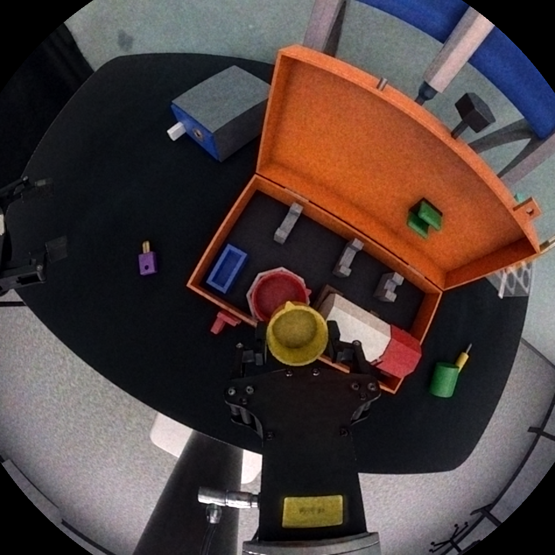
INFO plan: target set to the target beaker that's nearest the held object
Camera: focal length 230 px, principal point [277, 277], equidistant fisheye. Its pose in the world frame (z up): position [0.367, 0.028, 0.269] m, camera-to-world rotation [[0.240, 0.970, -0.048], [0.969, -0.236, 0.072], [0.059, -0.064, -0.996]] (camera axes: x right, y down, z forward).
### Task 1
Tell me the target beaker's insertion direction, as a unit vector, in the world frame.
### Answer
[0.00, 0.00, -1.00]
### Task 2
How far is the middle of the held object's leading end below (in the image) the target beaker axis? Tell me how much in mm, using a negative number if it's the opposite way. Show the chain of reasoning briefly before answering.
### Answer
Leading end at [294, 326], target beaker at [279, 299]
Gap along the axis ≈ 8.9 mm
Pushed straight in, it lands at [293, 325]
Its miss has a component of 25.8 px toward the bottom of the picture
Scale that way ≈ 1.01 px/mm
Offset = 25.8 / 1.01 = 25.5 mm
So: 25.5
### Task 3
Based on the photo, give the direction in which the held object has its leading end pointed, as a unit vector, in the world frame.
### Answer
[-0.01, 0.08, -1.00]
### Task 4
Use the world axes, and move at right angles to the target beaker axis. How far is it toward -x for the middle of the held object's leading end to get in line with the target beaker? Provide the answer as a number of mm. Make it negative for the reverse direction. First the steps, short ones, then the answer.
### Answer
Move to the right ≈ -13.2 mm, along [0.24, 0.97, 0.00]
Move toward the bottom of the picture ≈ -25.5 mm, along [0.97, -0.24, 0.00]
x: -13.2 × 0.24 + -25.5 × 0.97 = -27.9 mm
So: 27.9
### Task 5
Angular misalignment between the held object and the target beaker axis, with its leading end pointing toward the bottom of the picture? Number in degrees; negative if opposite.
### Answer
-2
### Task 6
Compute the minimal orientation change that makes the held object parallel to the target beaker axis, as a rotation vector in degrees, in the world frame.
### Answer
[-5, -1, 0]
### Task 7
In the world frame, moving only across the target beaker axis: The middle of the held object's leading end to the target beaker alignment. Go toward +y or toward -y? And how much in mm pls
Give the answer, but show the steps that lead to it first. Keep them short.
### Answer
Move to the right ≈ -13.2 mm, along [0.24, 0.97, 0.00]
Move toward the bottom of the picture ≈ -25.5 mm, along [0.97, -0.24, 0.00]
y: -13.2 × 0.97 + -25.5 × -0.24 = -6.7 mm
So: -y, 6.7 mm
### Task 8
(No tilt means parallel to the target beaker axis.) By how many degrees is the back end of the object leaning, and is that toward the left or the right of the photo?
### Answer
4°, toward the left.
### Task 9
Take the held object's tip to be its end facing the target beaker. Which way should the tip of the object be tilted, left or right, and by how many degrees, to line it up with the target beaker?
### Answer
Left, 4 degrees
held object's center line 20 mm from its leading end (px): [295, 330]
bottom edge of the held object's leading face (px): [294, 350]
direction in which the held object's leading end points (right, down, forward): [0.02, 0.03, 1.00]
